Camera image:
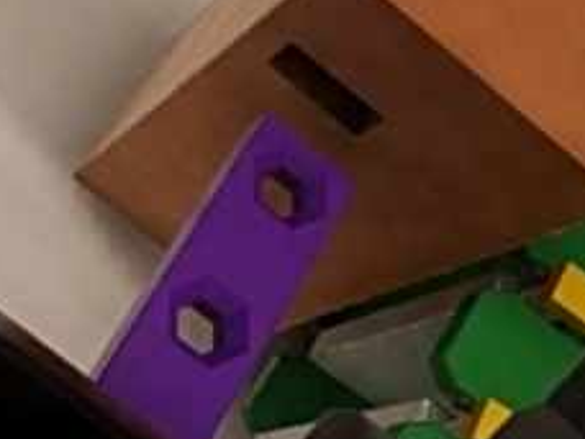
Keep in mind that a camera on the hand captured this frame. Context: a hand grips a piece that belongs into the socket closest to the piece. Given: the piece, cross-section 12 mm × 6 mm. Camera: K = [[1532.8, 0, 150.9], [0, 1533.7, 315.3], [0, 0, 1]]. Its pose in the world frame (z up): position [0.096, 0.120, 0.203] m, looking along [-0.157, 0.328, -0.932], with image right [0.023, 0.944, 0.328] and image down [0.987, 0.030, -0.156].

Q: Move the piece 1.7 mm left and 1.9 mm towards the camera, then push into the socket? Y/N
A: No. Swing the piece's tail end 2.0° left and 9.7° away from the camera, pivoting on its leading end. Then make that move, and push it straight in.

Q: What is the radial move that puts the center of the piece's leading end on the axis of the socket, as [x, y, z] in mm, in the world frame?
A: [-1.2, -1.7, 1.5]

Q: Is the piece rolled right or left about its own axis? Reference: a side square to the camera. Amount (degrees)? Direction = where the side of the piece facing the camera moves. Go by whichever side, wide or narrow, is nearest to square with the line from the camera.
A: Right, 12.4°

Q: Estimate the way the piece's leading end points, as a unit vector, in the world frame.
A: [-0.80, 0.58, -0.17]

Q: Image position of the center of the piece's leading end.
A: (299, 158)

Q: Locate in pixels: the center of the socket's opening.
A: (324, 90)

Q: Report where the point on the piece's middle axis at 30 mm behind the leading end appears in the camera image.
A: (164, 382)

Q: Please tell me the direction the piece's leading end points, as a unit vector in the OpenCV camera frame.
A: [0.47, -0.75, 0.47]

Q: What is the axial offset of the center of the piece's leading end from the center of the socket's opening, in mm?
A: 7.2 mm

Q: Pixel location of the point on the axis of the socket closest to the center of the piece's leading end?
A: (289, 142)

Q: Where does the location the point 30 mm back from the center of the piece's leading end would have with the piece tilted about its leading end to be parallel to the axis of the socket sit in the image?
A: (143, 392)
